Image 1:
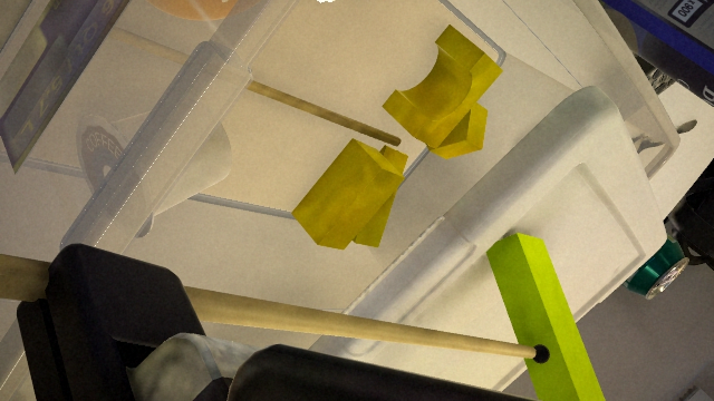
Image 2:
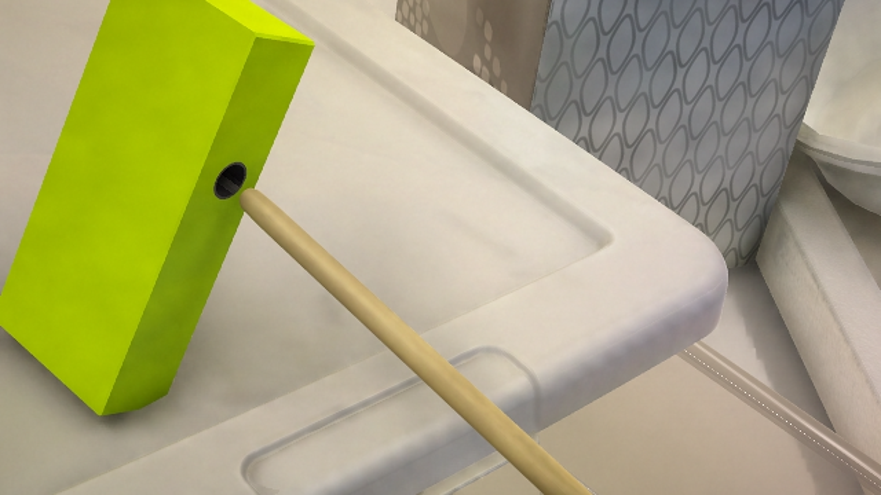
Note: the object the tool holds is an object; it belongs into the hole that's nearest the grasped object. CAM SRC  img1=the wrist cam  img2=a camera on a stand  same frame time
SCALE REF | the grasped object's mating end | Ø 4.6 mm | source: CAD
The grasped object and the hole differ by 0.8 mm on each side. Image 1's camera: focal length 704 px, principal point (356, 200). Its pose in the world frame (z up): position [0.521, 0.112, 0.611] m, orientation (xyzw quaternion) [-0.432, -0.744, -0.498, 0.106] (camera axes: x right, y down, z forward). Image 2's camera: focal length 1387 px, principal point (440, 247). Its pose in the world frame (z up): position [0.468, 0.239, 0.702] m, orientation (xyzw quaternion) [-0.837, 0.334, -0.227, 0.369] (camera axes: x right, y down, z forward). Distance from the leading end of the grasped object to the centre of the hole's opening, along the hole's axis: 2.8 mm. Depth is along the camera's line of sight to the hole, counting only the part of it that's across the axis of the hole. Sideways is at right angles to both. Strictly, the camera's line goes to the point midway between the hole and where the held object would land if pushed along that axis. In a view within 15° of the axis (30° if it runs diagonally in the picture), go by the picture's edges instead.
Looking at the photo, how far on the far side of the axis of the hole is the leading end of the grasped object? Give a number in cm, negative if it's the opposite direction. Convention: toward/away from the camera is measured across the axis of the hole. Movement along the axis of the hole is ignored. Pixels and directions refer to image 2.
0.23
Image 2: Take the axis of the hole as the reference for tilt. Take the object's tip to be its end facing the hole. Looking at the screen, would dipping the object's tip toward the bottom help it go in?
Yes
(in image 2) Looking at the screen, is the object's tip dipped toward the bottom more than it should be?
No
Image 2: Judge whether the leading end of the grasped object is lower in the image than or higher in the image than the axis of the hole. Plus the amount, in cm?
0.04 cm lower
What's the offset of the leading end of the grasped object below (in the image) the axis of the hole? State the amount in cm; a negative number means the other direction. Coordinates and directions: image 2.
0.04
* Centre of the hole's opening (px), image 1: (540, 353)
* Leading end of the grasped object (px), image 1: (532, 352)
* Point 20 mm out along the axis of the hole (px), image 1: (522, 356)
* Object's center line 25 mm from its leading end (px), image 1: (506, 348)
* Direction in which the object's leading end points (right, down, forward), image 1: [0.56, 0.23, 0.80]
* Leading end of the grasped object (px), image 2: (246, 195)
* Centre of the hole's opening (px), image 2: (230, 180)
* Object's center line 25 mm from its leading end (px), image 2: (342, 285)
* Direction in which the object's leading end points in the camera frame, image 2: [-0.68, -0.59, 0.44]
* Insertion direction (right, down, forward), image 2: [-0.73, -0.50, 0.47]
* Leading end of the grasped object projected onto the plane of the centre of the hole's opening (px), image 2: (235, 187)
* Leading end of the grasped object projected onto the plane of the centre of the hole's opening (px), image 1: (534, 352)
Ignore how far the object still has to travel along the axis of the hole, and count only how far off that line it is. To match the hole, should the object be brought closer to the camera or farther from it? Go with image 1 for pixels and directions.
Closer
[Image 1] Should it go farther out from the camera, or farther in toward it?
Farther in toward the camera, 2.1 mm.
